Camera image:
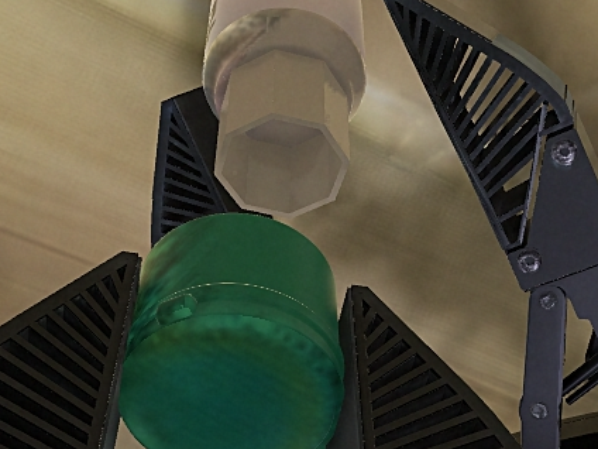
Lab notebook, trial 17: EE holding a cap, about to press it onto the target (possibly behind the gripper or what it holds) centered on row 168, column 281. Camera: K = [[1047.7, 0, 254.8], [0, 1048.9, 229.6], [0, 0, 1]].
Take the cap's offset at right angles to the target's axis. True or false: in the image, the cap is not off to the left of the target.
False
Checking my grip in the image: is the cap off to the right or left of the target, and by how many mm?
Left, 7.0 mm
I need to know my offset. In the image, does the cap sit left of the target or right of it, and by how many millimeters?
Left of it, 7.0 mm
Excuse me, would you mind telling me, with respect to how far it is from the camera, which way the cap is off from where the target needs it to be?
Too near the camera
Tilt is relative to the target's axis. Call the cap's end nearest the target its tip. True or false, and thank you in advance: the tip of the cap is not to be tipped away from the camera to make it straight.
True
